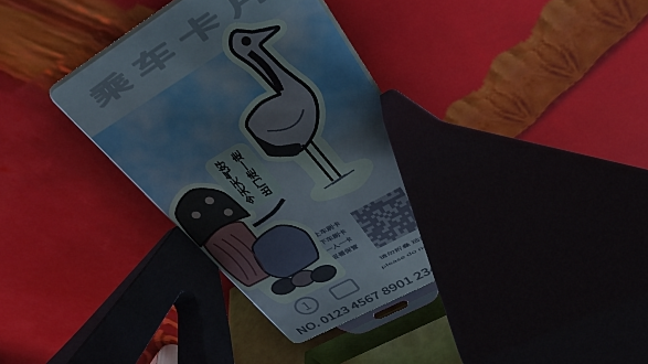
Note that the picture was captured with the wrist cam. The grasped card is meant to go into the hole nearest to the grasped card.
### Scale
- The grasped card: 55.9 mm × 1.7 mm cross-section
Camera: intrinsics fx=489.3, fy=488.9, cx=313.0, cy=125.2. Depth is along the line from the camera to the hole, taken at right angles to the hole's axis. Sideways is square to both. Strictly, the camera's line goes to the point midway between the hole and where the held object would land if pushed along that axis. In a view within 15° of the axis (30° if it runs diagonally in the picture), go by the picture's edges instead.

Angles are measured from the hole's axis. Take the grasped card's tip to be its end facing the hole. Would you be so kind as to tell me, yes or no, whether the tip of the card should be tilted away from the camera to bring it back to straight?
Yes

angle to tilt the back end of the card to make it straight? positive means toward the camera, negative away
+8°

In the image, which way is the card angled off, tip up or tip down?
Tip down
